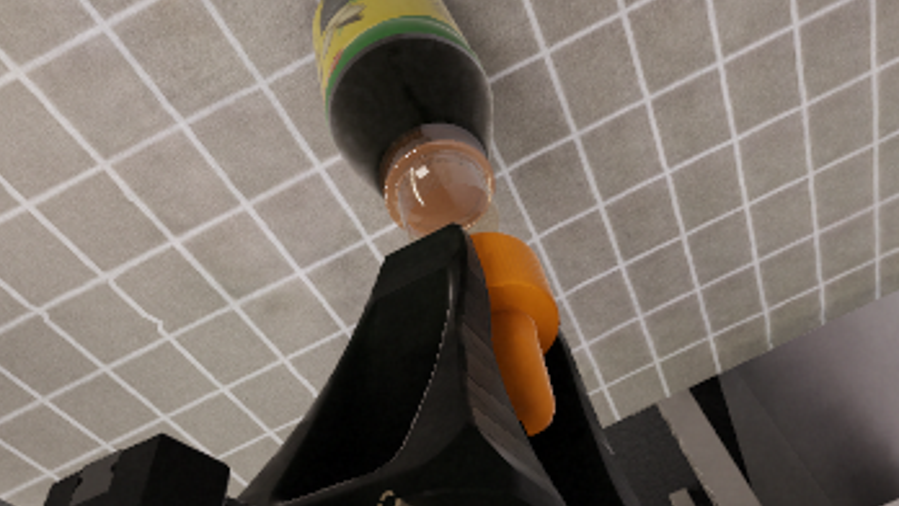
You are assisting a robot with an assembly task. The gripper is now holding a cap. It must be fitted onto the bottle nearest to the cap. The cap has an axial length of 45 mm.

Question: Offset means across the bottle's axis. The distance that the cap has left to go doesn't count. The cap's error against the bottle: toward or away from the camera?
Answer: Away

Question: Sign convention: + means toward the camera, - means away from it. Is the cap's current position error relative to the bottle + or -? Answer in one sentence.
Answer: The error is -.

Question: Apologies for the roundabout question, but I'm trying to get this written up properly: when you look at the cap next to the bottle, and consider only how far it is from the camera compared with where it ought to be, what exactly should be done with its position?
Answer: Move it closer to the camera
